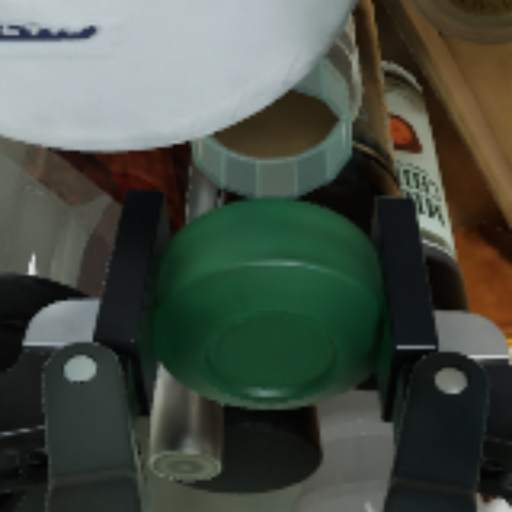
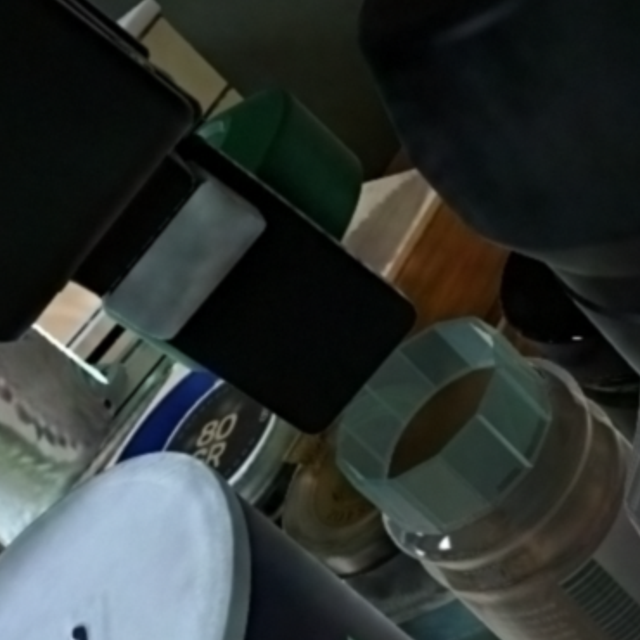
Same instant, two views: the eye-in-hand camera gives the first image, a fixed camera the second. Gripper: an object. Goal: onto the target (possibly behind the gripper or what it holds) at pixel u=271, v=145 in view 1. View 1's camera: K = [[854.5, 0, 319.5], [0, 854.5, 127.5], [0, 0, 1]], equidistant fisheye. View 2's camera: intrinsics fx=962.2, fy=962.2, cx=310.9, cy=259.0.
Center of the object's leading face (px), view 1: x=270, y=278
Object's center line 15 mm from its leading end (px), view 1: x=271, y=343
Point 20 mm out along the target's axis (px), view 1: x=272, y=217
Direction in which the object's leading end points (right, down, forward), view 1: [-0.05, -0.61, 0.79]
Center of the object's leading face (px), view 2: x=268, y=259
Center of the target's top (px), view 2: x=414, y=397
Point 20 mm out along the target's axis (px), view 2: x=334, y=320
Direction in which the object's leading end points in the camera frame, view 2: [0.72, 0.58, 0.37]
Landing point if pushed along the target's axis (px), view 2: x=414, y=399
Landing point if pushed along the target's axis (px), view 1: x=268, y=144

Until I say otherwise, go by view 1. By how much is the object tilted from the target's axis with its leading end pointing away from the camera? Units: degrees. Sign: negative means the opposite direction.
5

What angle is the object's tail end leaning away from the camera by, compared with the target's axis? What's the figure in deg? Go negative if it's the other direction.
-5

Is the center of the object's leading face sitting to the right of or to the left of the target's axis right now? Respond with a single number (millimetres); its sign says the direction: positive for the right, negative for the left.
-1
